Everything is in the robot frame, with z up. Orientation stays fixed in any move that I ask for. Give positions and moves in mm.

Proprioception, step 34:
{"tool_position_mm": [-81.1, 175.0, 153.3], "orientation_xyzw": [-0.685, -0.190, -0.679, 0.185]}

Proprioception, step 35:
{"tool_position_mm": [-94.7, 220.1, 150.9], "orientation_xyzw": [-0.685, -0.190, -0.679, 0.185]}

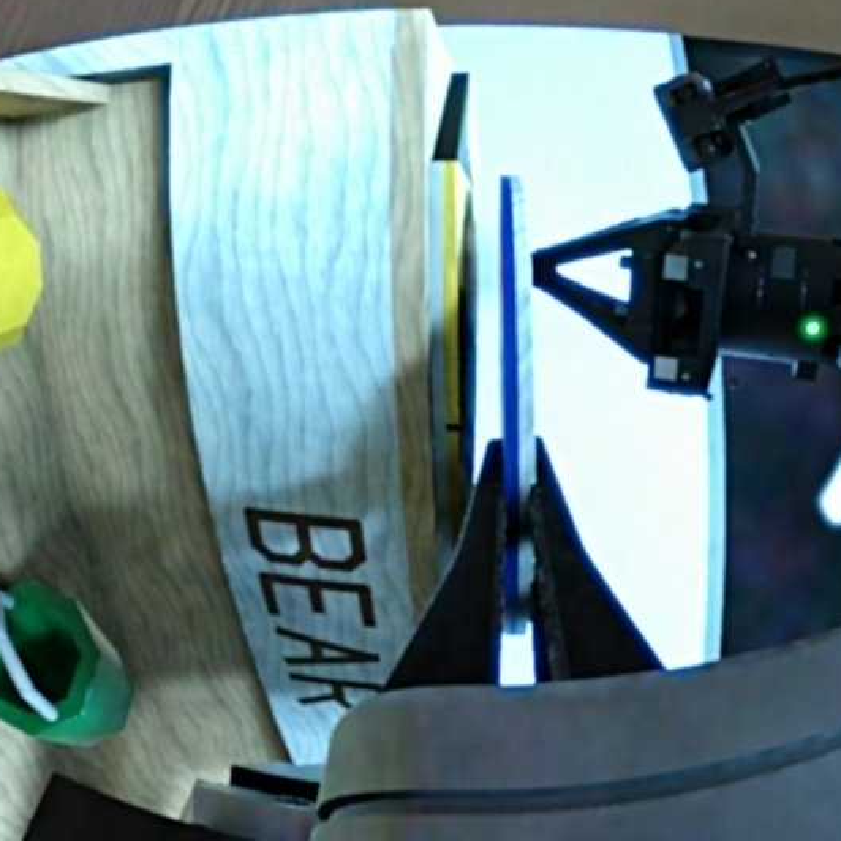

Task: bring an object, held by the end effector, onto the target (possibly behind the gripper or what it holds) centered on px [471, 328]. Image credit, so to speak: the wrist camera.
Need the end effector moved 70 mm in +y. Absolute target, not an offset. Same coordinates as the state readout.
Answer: [-94.7, 290.1, 150.9]
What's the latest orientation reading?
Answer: [-0.685, -0.190, -0.679, 0.185]
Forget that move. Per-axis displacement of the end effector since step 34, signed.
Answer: [-13.6, 45.1, -2.4]
